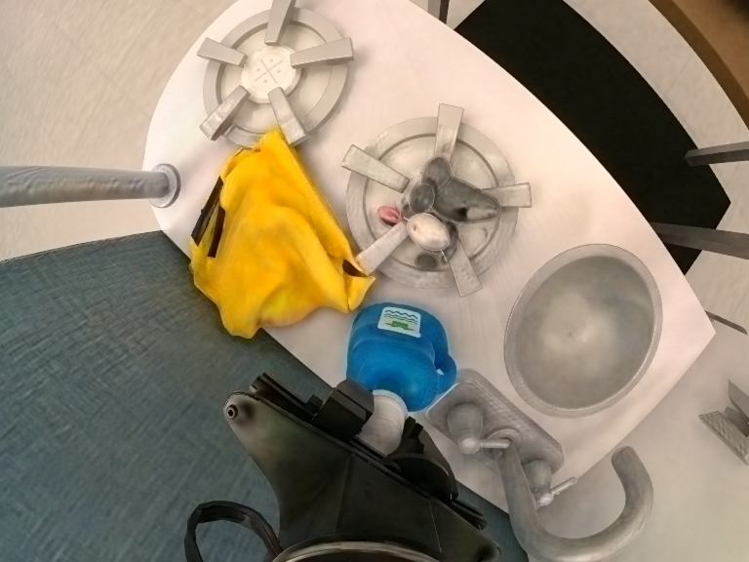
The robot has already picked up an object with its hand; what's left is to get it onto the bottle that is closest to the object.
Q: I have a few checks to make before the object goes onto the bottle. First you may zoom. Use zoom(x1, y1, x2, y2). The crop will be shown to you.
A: zoom(290, 350, 420, 480)
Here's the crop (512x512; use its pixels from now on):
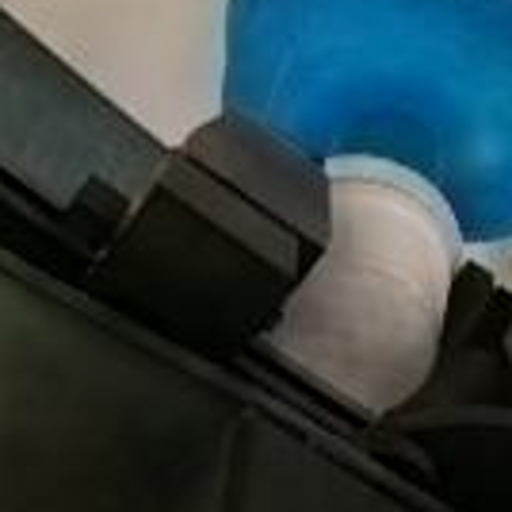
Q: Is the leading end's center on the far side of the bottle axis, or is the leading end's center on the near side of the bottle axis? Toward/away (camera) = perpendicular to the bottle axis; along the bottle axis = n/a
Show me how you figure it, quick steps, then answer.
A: Leading end at (356, 250), bottle at (379, 202)
Gap along the axis ≈ 17.2 mm
Pushed straight on, it lands at (370, 180)
Its miss has a component of 20.2 px to the near side
Scale that way ≈ 6.6 px/mm
Offset = 20.2 / 6.6 = 3.1 mm
So: Near side
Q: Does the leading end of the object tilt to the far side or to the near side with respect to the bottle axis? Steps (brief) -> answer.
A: Leading end at (356, 250)
20 mm back along its center line: (348, 326)
If it were straight, that would be at (337, 347)
The difference has a component of 22.1 px to the near side
At about 7.47 px/mm, that's 22.1 / 7.47 = 3.0 mm
Its tail end leans asin(3.0 / 20) = 9° that way, so its leading end points to the far side
So: Far side
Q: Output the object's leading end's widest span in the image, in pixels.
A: 210 px
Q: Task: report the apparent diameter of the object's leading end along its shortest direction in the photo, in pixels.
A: 187 px
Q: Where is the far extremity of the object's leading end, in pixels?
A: (340, 340)
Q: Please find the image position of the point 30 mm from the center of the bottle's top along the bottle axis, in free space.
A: (355, 334)
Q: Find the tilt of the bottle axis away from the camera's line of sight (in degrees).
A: 31°
